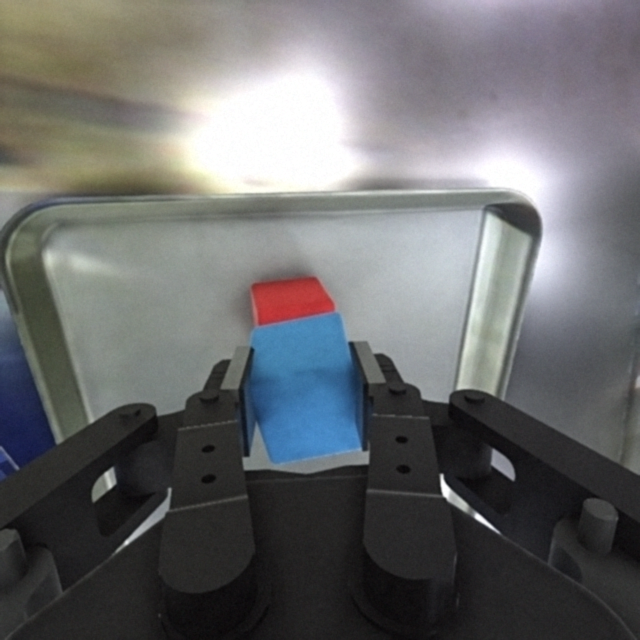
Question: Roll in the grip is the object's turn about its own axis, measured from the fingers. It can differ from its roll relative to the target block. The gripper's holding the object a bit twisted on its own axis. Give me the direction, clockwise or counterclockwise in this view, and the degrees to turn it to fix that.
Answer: Clockwise, 10°

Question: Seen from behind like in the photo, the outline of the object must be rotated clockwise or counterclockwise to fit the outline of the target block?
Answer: clockwise

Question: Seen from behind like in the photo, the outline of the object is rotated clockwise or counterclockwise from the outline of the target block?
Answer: counterclockwise

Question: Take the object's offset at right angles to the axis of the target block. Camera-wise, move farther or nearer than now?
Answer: Farther

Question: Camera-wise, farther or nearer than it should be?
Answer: Nearer

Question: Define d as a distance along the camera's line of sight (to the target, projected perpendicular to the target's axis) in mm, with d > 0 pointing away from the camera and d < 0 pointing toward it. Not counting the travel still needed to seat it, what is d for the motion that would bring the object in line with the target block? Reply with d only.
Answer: 12.1

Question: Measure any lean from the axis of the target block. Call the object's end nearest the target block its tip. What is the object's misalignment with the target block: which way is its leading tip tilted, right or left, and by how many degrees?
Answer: Right, 11 degrees

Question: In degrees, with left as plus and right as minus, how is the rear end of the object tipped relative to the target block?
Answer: +11°
